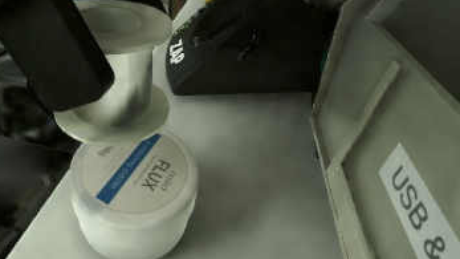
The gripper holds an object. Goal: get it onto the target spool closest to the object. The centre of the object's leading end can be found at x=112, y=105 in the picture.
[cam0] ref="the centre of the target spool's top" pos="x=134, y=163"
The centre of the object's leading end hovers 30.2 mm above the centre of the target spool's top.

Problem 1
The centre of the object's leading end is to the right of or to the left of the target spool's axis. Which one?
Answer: Left
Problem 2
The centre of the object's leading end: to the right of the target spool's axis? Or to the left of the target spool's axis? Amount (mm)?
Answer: Left, 7.7 mm
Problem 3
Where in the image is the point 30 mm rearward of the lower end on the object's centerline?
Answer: x=109, y=28
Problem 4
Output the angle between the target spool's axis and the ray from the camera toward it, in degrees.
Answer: 44.1°
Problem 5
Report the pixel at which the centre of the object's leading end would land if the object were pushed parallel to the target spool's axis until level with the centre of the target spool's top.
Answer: x=116, y=163
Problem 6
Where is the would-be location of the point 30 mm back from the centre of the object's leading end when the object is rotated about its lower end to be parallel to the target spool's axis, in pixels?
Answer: x=107, y=28
